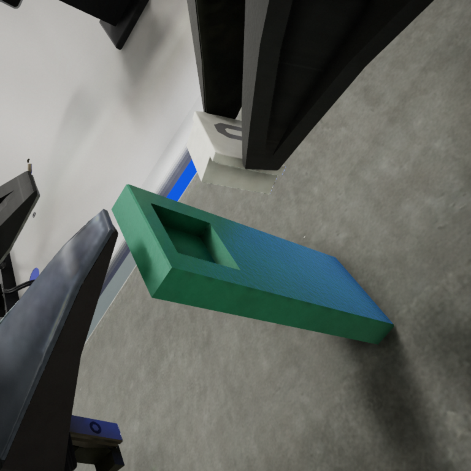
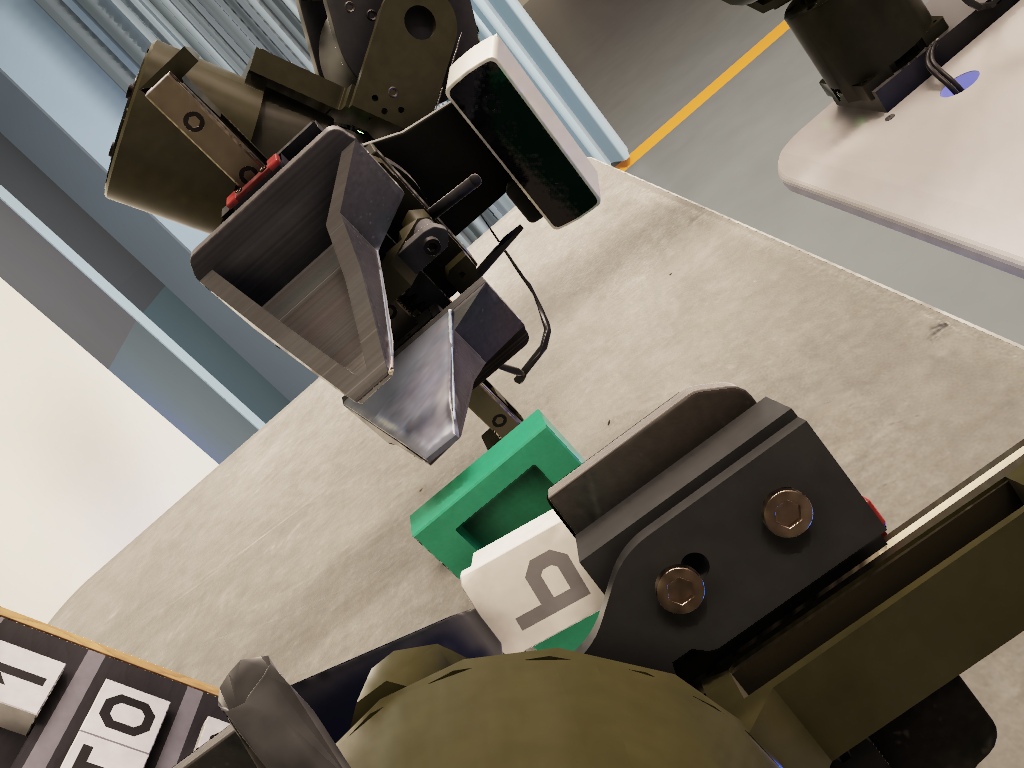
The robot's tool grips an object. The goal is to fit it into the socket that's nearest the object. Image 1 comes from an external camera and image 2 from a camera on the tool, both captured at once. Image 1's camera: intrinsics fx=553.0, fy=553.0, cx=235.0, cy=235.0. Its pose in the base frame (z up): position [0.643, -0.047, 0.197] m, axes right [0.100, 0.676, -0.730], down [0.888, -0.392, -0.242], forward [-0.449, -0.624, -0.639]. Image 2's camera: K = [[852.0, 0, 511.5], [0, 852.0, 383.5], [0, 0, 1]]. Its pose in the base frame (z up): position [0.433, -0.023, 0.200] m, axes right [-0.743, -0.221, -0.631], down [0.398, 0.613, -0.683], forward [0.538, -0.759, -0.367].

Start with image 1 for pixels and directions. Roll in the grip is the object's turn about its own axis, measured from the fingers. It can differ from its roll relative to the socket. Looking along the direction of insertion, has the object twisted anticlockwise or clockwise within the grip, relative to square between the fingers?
clockwise
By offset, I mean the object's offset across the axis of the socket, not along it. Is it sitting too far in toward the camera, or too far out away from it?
Too far in toward the camera
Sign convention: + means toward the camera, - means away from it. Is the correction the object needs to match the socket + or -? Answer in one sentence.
The correction is -.
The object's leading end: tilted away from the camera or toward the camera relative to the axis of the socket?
Away
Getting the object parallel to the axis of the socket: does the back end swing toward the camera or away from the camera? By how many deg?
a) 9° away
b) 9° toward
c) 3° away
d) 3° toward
a
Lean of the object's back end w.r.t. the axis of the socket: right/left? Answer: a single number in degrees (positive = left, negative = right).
12
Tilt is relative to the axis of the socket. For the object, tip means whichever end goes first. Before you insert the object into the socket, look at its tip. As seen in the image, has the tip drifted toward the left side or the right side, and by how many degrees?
The right side, 12 degrees
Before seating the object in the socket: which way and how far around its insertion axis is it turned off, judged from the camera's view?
clockwise 10°
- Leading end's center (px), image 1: [226, 169]
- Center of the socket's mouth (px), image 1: [195, 236]
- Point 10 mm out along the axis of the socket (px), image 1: [211, 212]
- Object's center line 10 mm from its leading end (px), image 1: [237, 140]
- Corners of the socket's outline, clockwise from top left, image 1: [150, 202], [209, 223], [240, 270], [177, 252]
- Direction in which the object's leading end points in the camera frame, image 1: [-0.33, 0.81, 0.49]
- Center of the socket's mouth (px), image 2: [525, 528]
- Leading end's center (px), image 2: [540, 568]
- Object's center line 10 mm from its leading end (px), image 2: [541, 585]
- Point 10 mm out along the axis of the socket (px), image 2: [532, 548]
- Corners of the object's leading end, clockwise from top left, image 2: [472, 553], [560, 504], [607, 584], [520, 632]
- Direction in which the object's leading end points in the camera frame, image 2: [0.01, -0.15, 0.99]
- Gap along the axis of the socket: 2.43 cm
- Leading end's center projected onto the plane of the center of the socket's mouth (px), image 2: [521, 516]
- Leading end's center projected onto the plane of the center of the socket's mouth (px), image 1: [185, 231]
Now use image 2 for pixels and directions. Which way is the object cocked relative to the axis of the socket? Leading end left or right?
Right
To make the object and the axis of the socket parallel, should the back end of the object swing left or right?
Right
